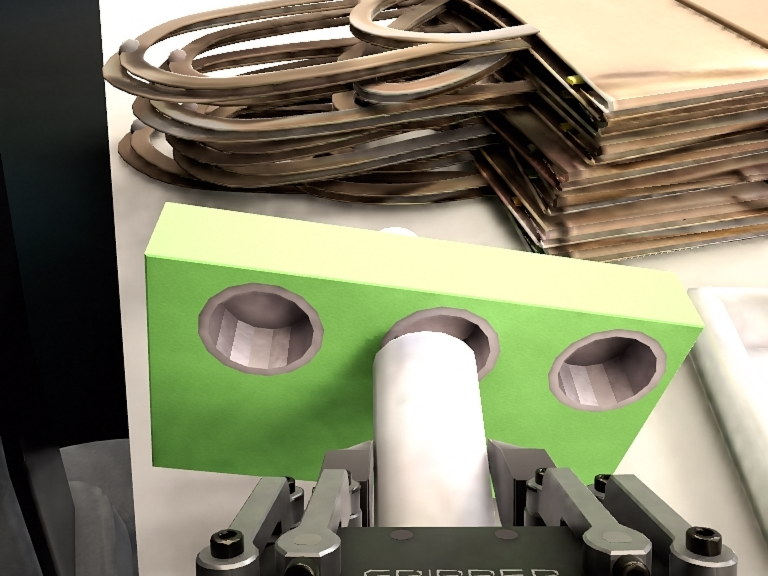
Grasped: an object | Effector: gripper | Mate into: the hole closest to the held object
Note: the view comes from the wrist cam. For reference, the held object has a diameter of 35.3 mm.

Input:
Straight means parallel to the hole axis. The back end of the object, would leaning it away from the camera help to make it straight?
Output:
No

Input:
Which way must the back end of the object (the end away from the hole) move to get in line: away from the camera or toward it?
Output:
Toward it

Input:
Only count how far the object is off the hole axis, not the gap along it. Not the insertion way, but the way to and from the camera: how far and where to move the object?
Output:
5 mm farther from the camera

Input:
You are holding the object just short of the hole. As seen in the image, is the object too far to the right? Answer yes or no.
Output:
No

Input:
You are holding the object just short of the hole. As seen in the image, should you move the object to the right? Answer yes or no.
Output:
Yes
